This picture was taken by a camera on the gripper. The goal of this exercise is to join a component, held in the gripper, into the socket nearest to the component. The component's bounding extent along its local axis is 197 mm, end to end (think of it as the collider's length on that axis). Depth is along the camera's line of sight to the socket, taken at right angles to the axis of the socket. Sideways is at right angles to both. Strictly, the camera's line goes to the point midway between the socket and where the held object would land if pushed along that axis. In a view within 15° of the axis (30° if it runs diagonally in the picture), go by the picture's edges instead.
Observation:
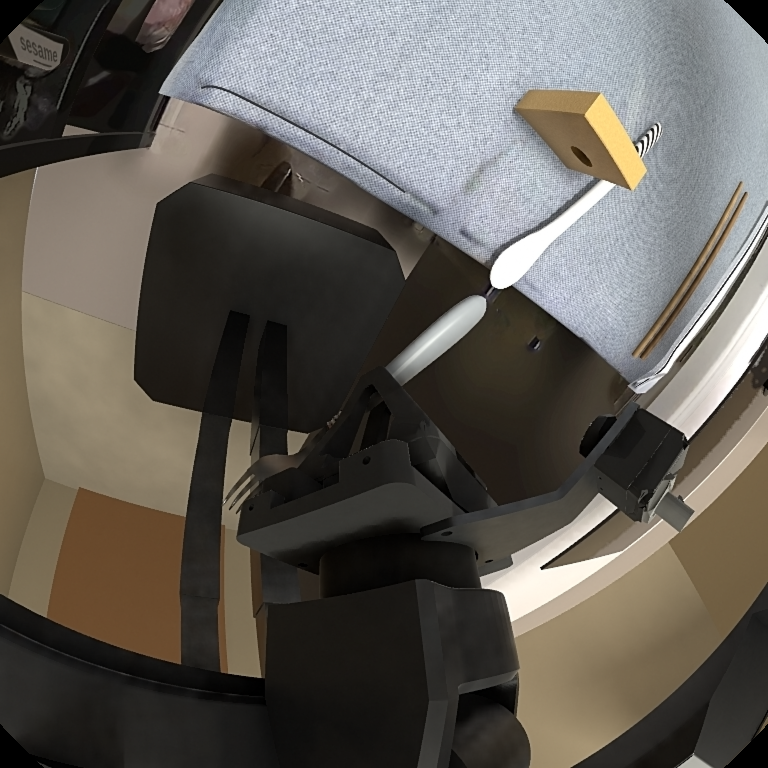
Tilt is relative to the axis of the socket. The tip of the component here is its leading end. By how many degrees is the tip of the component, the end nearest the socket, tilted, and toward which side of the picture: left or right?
11.3° to the right
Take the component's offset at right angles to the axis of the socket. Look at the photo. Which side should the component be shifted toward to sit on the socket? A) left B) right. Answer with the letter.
A
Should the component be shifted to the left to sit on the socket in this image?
Yes
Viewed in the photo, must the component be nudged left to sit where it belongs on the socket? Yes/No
Yes
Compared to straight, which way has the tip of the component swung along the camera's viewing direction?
Away from the camera
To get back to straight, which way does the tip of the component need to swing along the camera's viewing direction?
Toward the camera
